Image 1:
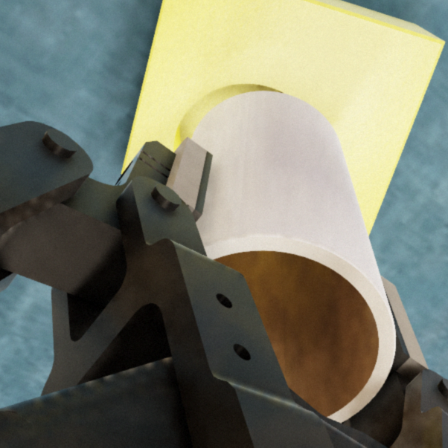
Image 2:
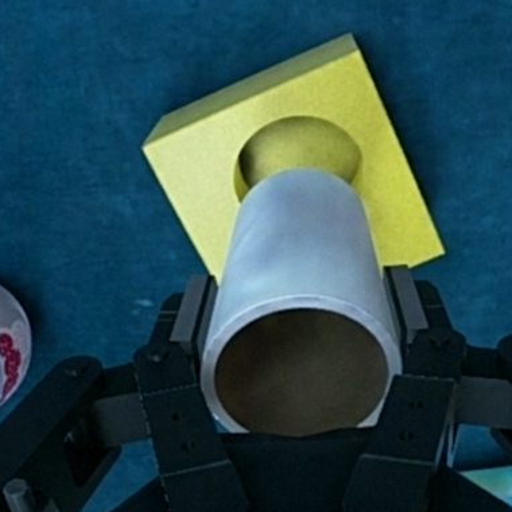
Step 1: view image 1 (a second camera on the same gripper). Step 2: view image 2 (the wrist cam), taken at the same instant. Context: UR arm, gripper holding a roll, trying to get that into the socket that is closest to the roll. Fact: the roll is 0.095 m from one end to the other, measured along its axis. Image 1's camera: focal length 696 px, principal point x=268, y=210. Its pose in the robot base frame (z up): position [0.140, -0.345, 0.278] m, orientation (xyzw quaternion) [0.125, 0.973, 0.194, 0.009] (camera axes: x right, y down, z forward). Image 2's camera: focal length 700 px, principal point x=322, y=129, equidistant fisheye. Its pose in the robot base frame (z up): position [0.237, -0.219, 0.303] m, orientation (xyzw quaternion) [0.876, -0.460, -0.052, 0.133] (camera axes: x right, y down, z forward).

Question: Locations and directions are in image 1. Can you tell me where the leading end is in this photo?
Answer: x=266, y=163

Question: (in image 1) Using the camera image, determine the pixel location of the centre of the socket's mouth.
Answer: x=248, y=154

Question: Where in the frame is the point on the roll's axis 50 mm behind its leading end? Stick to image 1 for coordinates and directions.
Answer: x=266, y=235

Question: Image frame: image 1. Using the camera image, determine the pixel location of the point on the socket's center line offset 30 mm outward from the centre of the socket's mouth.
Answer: x=249, y=184

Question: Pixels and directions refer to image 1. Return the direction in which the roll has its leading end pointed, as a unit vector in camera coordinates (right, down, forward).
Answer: [0.00, -0.41, 0.91]

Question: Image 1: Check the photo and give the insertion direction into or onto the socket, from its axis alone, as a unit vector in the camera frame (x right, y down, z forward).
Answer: [-0.03, -0.38, 0.92]

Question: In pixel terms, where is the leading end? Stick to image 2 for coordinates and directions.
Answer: x=300, y=228

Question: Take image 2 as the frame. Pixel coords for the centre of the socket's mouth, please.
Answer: x=299, y=177

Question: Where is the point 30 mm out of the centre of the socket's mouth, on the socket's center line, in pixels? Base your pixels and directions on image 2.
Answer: x=299, y=206

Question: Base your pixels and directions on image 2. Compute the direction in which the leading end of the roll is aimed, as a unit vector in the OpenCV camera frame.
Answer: [-0.03, -0.24, 0.97]

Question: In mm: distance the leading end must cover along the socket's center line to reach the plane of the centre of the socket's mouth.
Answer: 30 mm

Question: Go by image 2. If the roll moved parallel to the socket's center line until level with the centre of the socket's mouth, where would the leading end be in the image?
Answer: x=300, y=197

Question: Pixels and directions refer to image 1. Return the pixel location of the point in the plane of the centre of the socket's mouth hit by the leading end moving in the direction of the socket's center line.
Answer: x=263, y=135

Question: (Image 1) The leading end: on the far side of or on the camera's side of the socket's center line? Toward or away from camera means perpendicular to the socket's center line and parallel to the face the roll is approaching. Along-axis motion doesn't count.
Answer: Camera's side

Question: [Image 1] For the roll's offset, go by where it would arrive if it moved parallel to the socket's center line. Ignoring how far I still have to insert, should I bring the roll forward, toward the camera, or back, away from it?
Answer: I should bring it back.

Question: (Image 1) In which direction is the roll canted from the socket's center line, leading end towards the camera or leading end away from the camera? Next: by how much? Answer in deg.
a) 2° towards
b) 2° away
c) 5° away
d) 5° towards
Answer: a

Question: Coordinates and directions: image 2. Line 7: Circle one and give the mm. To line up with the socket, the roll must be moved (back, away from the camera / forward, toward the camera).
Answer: Forward, toward the camera, 9 mm

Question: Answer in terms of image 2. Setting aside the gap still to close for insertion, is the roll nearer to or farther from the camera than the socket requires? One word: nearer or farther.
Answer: farther
